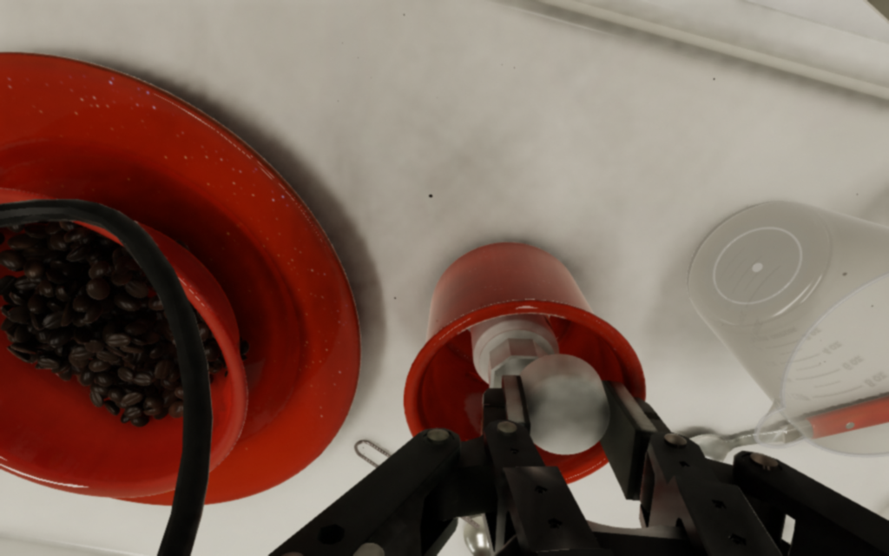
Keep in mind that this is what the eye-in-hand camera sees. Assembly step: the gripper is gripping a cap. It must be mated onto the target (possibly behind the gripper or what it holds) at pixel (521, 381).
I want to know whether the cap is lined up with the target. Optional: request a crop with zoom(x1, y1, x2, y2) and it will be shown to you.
zoom(470, 270, 650, 450)
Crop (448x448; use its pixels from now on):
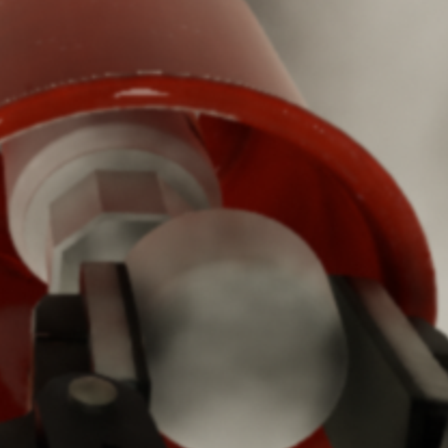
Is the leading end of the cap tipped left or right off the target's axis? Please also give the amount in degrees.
0°
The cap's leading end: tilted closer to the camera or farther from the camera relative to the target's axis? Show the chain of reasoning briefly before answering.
Leading end at [219, 310]
10 mm back along its center line: [231, 347]
If it were straight, that would be at [234, 358]
The difference has a component of 10.7 px closer to the camera
At about 5.62 px/mm, that's 10.7 / 5.62 = 1.9 mm
Its rear end leans asin(1.9 / 10) = 11° that way, so its leading end points farther from the camera
So: Farther
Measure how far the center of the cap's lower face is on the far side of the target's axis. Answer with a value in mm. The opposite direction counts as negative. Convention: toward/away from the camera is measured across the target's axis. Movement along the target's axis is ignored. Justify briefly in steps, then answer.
Leading end at [219, 310], target at [129, 277]
Gap along the axis ≈ 14.4 mm
Pushed straight on, it lands at [200, 250]
Its miss has a component of 11.7 px closer to the camera
Scale that way ≈ 5.09 px/mm
Offset = 11.7 / 5.09 = 2.3 mm
So: -2.3
